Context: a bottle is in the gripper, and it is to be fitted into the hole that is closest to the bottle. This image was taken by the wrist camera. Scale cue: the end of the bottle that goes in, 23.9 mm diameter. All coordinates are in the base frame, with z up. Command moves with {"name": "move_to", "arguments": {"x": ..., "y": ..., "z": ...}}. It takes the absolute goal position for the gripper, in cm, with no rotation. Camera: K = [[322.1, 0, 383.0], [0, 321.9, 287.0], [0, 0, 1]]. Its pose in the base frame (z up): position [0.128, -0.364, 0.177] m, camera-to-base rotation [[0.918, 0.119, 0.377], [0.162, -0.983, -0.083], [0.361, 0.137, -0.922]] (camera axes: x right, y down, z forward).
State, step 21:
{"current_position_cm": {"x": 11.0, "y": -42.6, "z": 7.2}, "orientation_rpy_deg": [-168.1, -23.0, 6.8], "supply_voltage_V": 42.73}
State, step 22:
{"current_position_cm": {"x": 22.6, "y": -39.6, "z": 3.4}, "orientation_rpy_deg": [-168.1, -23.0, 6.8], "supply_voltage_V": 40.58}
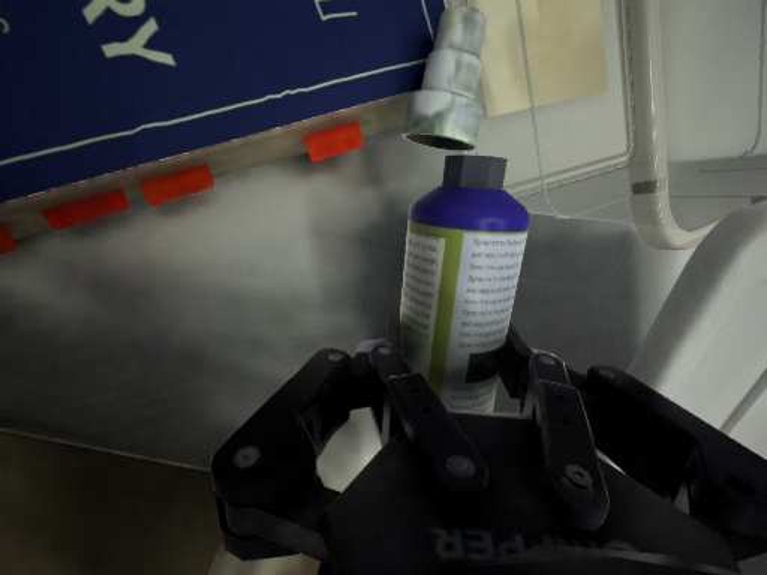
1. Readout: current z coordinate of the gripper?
3.4
